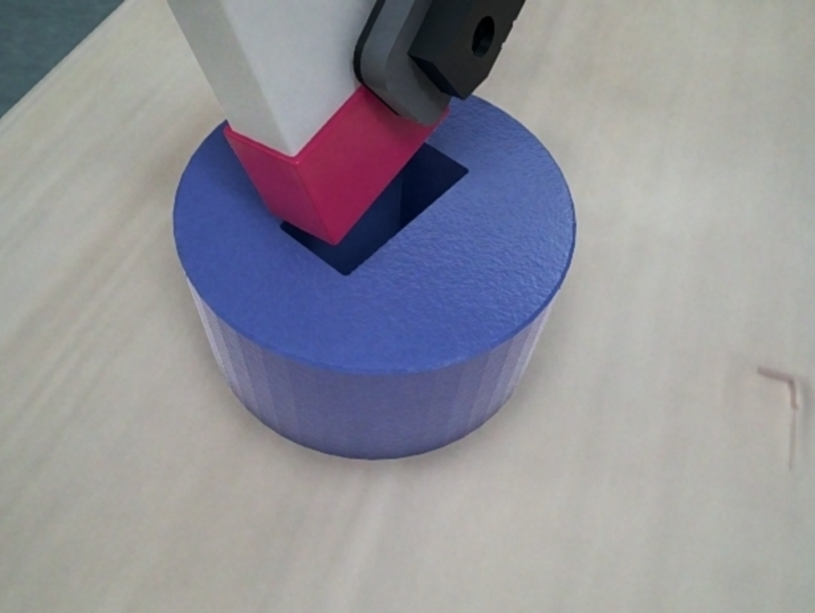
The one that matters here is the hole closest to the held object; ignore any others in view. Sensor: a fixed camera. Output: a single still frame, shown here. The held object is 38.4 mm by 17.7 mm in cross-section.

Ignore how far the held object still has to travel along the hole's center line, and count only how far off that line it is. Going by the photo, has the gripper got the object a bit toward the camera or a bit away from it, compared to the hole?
A bit away from the camera, 3 mm.
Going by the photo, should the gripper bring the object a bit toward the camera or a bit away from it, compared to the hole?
A bit toward the camera, 3 mm.
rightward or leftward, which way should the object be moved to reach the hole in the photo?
rightward
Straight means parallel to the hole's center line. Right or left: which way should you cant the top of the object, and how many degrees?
Right, 15 degrees
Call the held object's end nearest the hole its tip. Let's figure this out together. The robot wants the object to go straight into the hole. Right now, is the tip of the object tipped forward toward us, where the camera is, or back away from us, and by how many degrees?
Back away from us, 3 degrees.
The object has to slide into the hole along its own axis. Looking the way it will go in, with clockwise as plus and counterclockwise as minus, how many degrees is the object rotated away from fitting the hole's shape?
-4°
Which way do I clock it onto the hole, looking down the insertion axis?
Clockwise
